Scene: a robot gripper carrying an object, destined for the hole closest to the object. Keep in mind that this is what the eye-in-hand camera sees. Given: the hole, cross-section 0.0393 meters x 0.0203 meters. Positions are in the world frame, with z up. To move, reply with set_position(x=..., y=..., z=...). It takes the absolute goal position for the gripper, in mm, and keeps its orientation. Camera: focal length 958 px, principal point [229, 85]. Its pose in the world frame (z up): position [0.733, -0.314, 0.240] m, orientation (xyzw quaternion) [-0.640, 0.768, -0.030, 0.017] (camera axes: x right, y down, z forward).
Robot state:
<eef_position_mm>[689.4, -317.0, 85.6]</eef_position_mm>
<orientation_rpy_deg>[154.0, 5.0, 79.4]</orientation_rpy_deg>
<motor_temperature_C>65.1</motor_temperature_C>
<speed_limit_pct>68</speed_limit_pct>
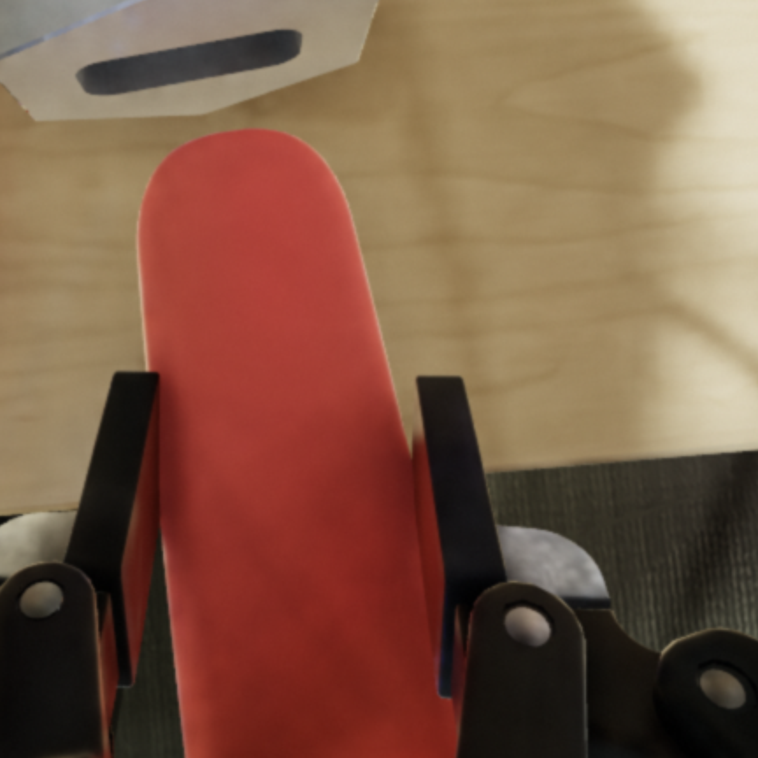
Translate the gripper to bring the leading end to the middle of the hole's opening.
set_position(x=703.1, y=-313.1, z=86.0)
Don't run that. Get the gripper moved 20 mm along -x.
set_position(x=669.4, y=-317.0, z=85.6)
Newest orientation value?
[154.0, 5.0, 79.4]
